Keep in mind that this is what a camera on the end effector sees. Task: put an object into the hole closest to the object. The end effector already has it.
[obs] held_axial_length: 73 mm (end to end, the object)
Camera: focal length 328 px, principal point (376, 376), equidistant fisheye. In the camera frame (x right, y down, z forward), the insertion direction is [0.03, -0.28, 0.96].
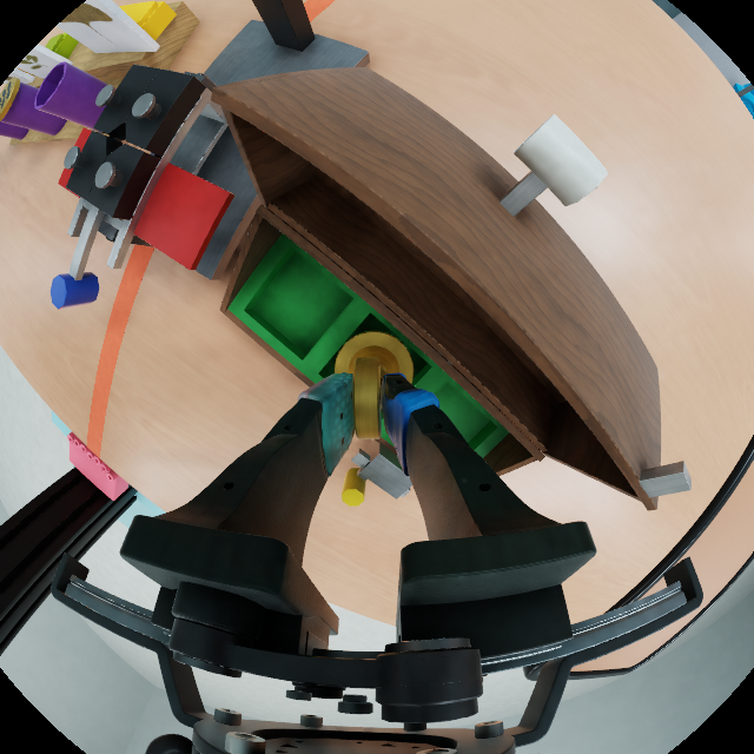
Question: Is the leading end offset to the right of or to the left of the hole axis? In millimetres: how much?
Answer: 0 mm
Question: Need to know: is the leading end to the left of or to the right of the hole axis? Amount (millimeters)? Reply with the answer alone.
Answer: 0 mm
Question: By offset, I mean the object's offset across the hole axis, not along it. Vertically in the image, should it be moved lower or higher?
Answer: Lower
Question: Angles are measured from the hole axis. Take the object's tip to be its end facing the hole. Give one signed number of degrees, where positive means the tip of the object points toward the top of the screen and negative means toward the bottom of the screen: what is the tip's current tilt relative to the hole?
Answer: -5
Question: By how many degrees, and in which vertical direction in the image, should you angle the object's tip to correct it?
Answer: 5° up
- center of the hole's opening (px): (374, 370)
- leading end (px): (374, 369)
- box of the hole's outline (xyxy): [317, 311, 432, 423]
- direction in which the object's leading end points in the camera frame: [0.03, -0.19, 0.98]
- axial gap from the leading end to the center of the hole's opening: 2 mm
